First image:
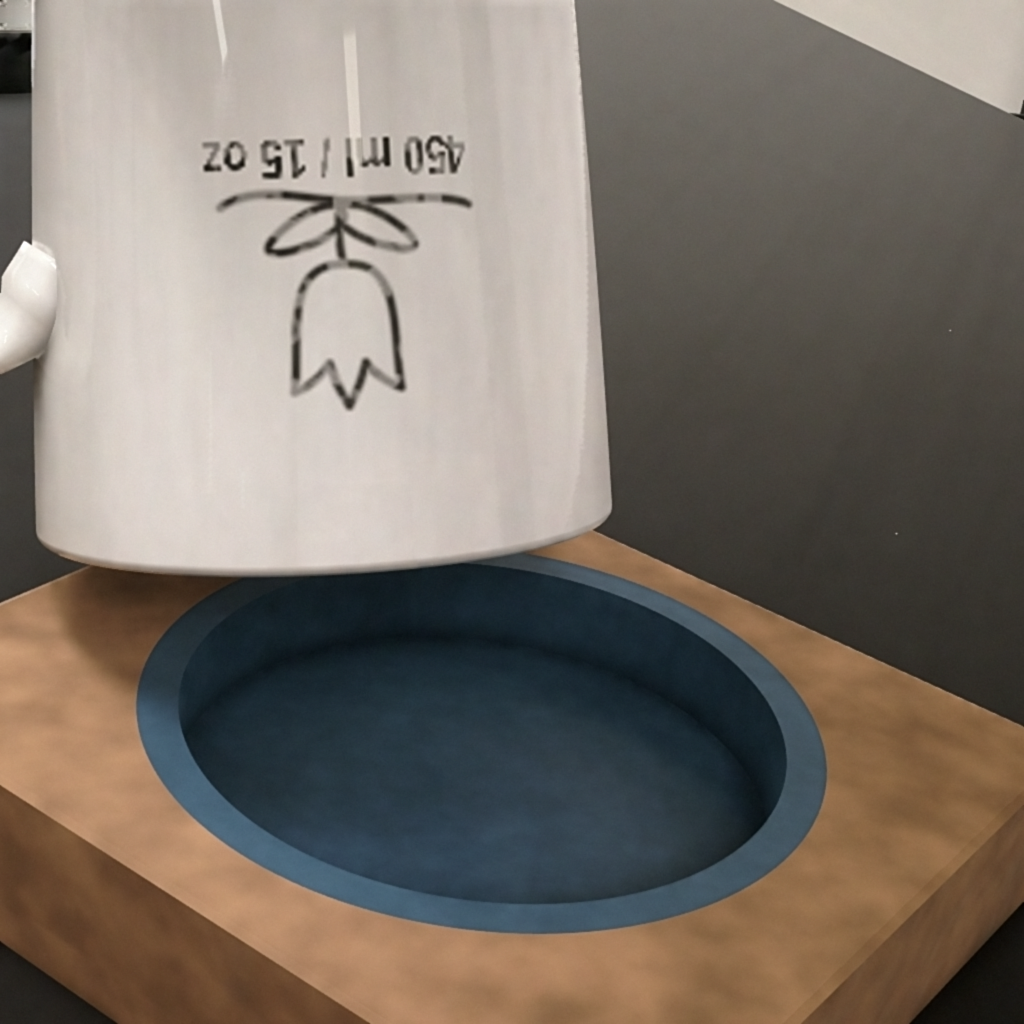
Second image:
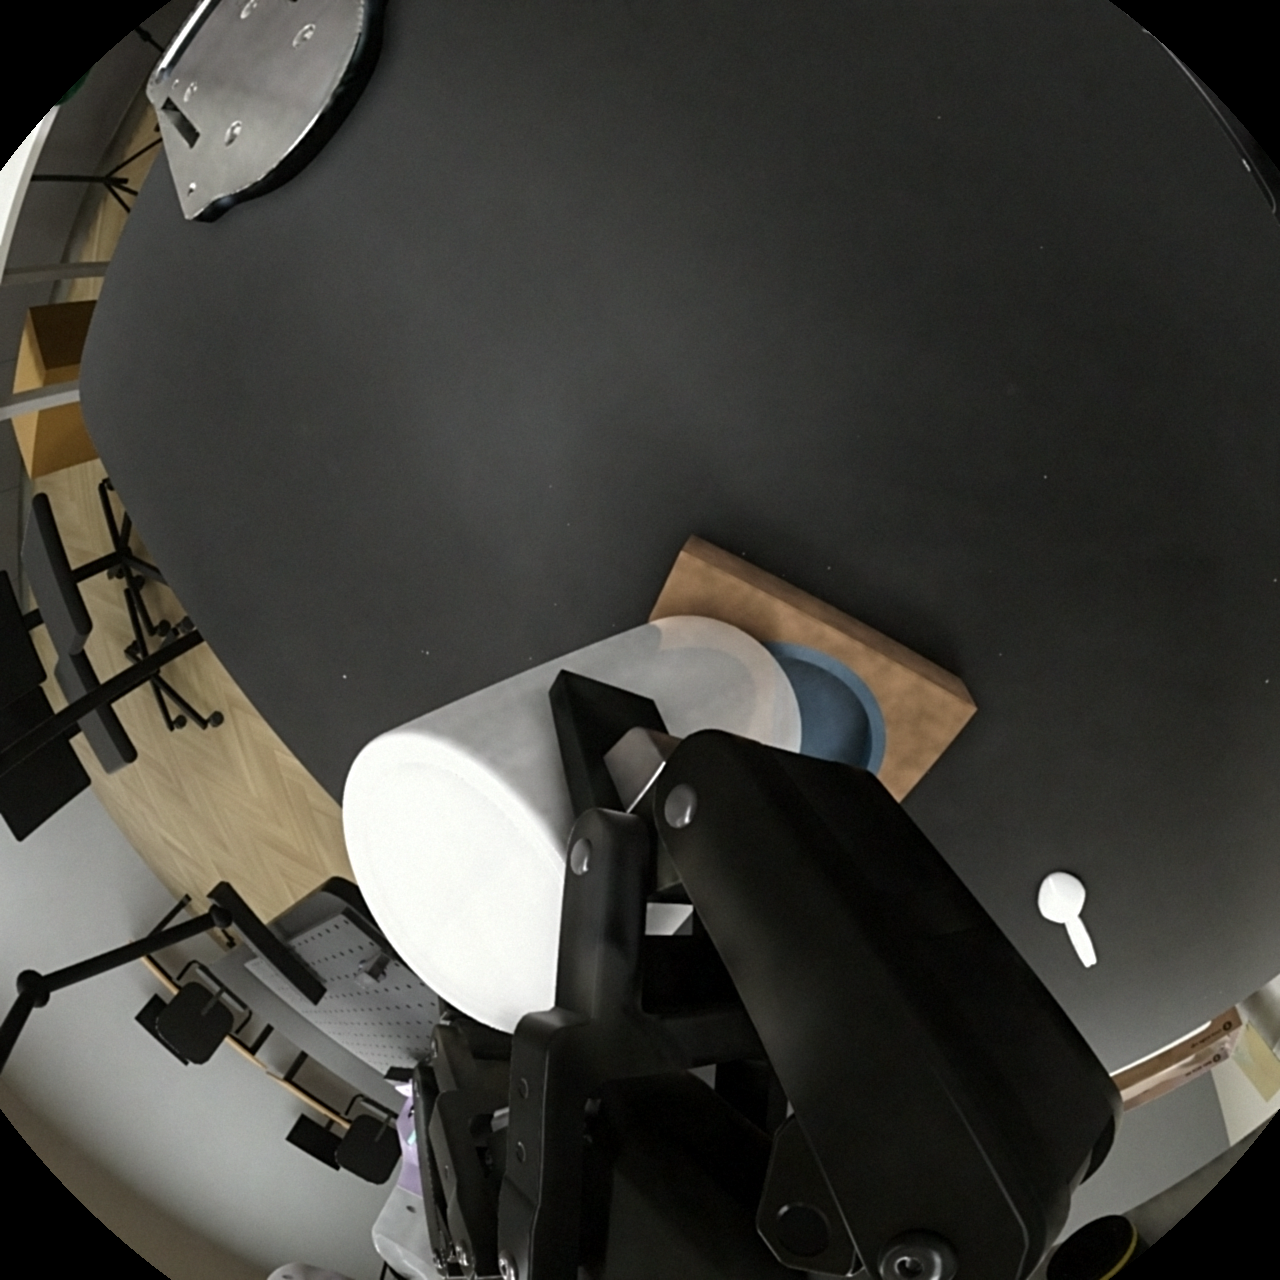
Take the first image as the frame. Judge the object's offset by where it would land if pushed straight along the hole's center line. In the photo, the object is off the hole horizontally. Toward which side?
The left side
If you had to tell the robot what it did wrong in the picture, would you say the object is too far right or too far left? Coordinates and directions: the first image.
I'd say it's too far left.
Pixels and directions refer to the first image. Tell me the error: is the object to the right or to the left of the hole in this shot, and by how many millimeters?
To the left, 26.0 millimeters
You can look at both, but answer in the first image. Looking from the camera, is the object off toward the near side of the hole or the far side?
Far side
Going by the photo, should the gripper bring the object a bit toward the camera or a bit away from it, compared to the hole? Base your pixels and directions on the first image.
A bit toward the camera, 23.8 mm.
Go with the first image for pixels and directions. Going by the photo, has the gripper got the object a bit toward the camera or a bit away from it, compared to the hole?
A bit away from the camera, 23.8 mm.
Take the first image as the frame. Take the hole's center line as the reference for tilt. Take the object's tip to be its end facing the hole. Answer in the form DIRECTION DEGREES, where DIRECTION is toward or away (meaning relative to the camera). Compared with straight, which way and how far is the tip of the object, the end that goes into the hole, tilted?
toward 17.5
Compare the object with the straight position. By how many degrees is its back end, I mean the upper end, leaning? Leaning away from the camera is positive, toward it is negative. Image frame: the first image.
+17.5°
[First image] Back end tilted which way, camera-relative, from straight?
Away from the camera.
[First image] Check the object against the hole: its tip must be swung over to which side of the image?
Left
